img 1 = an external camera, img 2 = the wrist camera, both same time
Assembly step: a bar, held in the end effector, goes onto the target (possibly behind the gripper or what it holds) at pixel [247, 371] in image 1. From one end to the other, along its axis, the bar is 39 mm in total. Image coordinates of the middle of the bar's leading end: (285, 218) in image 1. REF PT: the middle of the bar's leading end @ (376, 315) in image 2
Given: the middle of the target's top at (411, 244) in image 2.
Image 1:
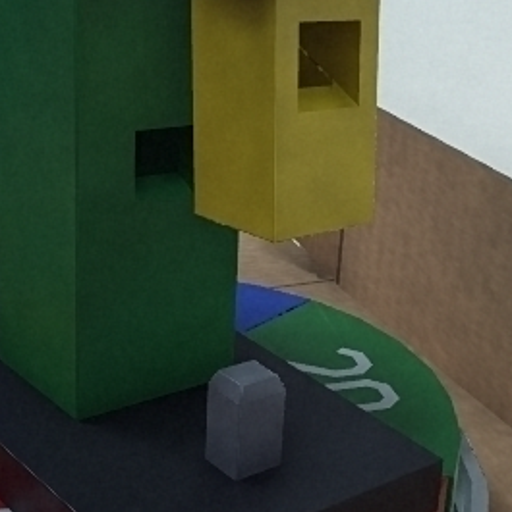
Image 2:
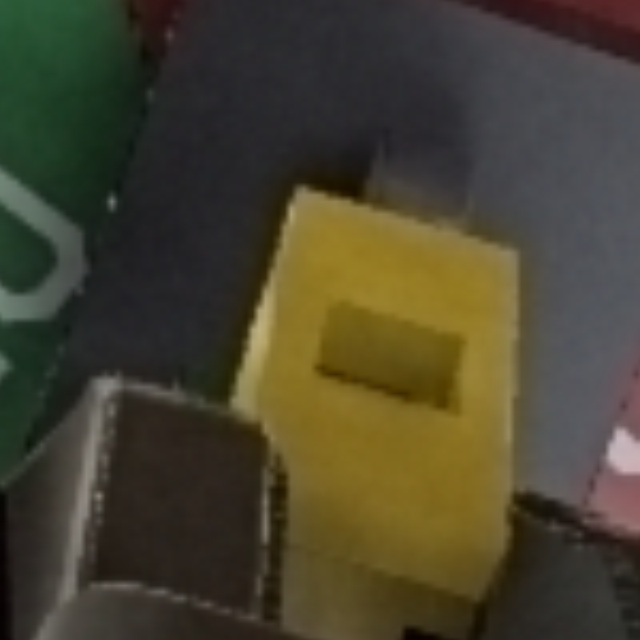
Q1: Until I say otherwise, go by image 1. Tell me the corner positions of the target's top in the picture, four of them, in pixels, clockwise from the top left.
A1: (211, 368), (254, 356), (283, 374), (240, 387)
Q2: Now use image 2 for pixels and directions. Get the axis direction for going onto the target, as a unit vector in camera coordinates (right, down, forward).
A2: [0.10, -0.24, 0.96]
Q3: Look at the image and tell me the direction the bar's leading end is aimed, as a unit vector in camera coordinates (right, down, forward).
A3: [0.13, -0.31, 0.94]
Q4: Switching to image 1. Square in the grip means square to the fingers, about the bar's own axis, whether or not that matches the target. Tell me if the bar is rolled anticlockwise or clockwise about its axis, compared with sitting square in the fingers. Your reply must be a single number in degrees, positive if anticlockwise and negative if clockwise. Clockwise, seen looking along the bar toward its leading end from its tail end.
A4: 0
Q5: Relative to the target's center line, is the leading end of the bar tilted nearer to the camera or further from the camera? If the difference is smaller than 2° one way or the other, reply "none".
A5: Nearer
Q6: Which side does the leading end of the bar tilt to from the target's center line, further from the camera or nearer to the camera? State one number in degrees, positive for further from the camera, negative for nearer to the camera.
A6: -4
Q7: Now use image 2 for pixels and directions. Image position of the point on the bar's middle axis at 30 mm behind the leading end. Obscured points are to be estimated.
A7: (343, 571)
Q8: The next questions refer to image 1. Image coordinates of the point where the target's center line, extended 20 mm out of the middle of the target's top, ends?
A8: (255, 210)
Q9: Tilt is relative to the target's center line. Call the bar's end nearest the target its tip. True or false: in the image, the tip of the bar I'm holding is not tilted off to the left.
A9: True
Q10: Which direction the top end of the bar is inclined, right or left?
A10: It is inclined to the left.
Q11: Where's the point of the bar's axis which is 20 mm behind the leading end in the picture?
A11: (286, 40)
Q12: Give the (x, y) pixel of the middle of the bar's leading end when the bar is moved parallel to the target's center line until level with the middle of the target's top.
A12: (276, 372)
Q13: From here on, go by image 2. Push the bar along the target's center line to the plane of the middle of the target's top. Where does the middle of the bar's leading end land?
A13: (384, 205)
